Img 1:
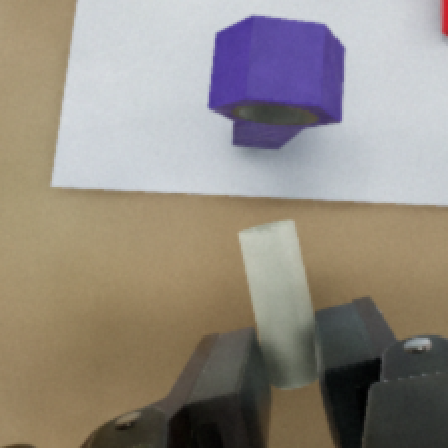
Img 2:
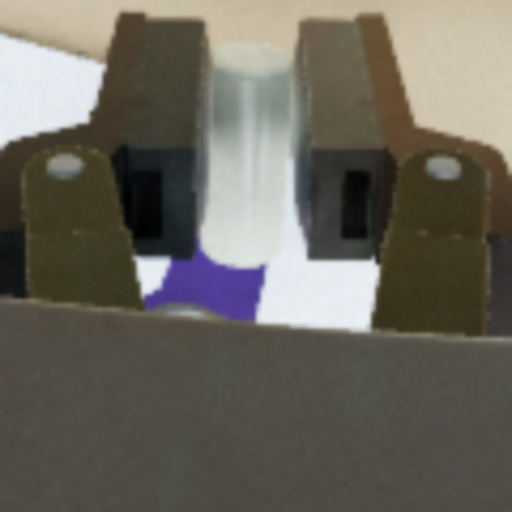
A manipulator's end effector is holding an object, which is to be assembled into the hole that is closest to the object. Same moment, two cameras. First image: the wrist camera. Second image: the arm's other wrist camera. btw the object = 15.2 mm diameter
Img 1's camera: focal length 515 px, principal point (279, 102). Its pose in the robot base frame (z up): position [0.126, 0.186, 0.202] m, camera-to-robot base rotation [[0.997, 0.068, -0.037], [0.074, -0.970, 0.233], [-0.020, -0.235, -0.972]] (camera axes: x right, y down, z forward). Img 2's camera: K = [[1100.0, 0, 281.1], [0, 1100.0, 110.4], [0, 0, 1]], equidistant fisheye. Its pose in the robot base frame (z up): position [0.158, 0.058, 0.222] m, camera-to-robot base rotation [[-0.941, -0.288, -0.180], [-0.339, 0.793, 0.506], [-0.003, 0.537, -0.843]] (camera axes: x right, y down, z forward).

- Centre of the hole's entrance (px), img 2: (194, 346)
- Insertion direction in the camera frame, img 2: [-0.34, 0.79, 0.51]
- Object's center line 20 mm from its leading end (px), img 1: (282, 302)
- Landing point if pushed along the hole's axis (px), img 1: (275, 114)
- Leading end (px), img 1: (266, 226)
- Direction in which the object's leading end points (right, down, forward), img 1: [-0.21, -0.97, 0.12]
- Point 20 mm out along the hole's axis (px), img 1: (269, 186)
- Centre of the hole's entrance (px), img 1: (275, 115)
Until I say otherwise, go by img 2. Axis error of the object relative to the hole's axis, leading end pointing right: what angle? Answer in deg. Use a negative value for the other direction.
18
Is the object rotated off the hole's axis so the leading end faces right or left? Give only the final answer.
Right
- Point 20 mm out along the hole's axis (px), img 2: (224, 278)
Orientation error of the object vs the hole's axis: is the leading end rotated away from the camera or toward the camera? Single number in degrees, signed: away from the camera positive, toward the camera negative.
-3
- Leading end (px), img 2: (241, 245)
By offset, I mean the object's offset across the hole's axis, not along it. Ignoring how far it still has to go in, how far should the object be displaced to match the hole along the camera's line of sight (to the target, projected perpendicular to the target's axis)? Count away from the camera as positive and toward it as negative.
+2 mm
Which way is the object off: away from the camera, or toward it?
toward
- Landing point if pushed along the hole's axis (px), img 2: (194, 353)
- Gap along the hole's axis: 31 mm
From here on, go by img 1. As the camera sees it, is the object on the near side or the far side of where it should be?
the near side
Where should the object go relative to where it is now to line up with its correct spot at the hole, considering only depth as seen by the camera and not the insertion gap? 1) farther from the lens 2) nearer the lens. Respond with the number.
1
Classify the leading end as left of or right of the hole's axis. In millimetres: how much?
0 mm
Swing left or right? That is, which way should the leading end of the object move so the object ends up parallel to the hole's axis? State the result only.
Right
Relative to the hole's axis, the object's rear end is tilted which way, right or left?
Right
